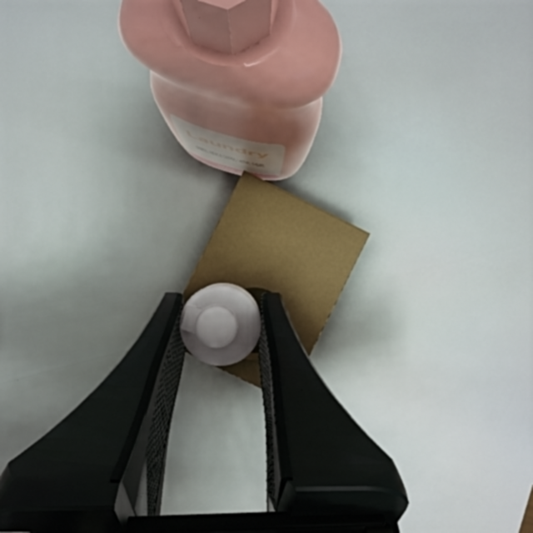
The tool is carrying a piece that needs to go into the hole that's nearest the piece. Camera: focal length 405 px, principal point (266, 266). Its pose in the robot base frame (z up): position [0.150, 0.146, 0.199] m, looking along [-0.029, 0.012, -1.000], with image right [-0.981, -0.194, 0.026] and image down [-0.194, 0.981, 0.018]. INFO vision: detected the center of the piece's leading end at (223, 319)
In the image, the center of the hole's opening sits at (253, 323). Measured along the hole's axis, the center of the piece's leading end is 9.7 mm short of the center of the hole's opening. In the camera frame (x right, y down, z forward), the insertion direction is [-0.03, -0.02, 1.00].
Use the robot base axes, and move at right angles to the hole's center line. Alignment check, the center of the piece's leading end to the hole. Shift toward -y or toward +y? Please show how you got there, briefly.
Move to the right ≈ 10.4 mm, along [-0.98, -0.19, 0.00]
Move toward the bottom of the picture ≈ 3.0 mm, along [-0.19, 0.98, 0.00]
y: 10.4 × -0.19 + 3.0 × 0.98 = 1.0 mm
Final answer: +y
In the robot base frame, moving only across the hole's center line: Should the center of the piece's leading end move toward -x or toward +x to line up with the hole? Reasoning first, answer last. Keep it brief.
Move to the right ≈ 10.4 mm, along [-0.98, -0.19, 0.00]
Move toward the bottom of the picture ≈ 3.0 mm, along [-0.19, 0.98, 0.00]
x: 10.4 × -0.98 + 3.0 × -0.19 = -10.8 mm
Final answer: -x
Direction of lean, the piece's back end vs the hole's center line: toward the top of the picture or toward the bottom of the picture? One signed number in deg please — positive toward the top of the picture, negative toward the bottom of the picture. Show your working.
Leading end at (223, 319)
10 mm back along its center line: (221, 323)
If it were straight, that would be at (221, 324)
The difference has a component of 0.5 px toward the top of the picture
At about 3.11 px/mm, that's 0.5 / 3.11 = 0.2 mm
Its back end leans asin(0.2 / 10) = 1° that way, so its leading end points toward the bottom of the picture
Final answer: 1
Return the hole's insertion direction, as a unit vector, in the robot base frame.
[0.00, 0.00, -1.00]
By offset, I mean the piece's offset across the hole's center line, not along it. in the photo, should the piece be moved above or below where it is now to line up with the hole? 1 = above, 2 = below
2
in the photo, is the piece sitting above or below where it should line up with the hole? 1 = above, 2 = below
1
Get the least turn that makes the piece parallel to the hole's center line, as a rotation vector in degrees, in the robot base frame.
[-1, 0, 0]
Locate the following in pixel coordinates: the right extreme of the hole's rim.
(290, 323)
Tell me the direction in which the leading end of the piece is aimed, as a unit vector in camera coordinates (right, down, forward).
[-0.03, 0.00, 1.00]
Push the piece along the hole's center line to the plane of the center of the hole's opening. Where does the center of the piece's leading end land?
(225, 315)
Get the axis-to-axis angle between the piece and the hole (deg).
1°
